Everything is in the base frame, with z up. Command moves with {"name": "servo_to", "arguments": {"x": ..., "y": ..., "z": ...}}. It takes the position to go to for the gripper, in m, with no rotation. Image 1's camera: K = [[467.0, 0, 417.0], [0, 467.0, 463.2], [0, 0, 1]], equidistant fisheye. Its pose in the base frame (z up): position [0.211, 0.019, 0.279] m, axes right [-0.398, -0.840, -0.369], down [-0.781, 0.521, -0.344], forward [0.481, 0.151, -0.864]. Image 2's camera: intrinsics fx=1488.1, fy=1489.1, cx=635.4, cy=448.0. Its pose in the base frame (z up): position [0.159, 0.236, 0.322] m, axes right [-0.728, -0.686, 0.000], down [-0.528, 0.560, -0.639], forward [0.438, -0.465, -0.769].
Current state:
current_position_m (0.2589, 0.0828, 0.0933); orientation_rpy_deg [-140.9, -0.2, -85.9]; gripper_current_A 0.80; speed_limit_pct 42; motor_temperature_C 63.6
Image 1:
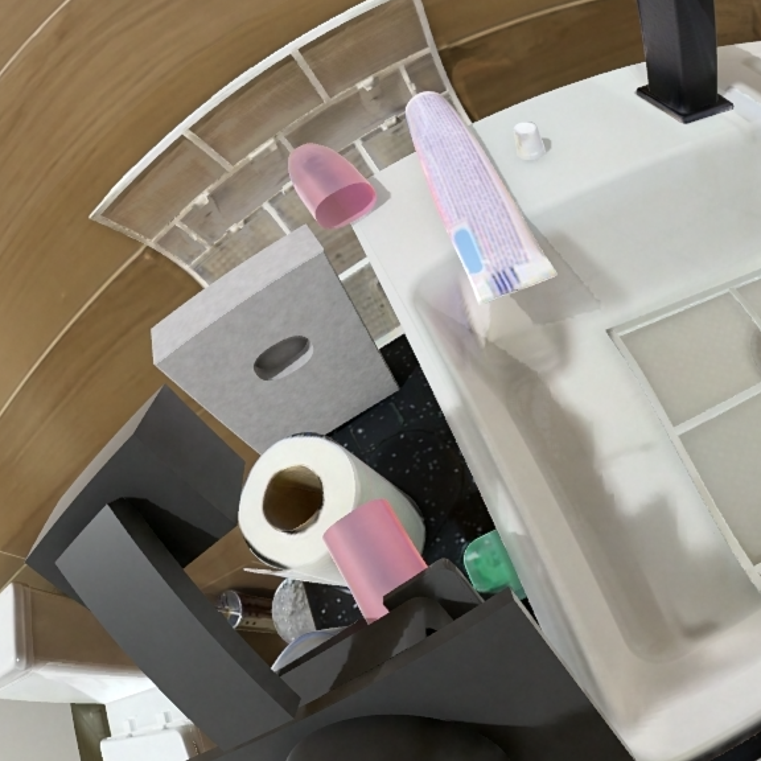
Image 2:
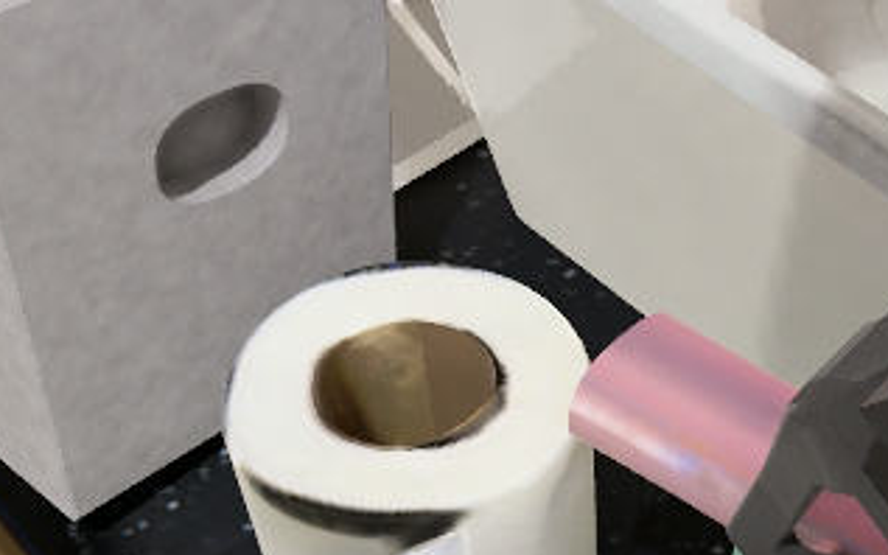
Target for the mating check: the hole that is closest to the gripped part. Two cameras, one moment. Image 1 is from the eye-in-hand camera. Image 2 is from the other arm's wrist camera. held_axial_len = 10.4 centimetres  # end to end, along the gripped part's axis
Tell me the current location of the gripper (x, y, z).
(0.2589, 0.0828, 0.0933)
